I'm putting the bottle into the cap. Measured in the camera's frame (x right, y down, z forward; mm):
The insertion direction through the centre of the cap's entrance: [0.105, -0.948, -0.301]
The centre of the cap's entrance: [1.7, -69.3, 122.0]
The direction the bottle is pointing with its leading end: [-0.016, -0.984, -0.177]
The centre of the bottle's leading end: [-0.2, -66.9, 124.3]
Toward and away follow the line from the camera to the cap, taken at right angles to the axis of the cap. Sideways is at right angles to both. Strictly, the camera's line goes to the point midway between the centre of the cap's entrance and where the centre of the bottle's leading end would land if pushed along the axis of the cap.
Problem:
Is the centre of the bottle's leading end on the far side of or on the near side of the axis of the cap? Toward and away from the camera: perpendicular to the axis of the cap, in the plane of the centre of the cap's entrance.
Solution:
far side
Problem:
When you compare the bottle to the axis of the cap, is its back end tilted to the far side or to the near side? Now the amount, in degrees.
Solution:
near side, 7.6°
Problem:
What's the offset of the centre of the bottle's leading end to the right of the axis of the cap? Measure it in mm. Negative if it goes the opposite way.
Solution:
-1.6
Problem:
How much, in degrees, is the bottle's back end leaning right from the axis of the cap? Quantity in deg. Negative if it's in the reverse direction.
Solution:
+6.8
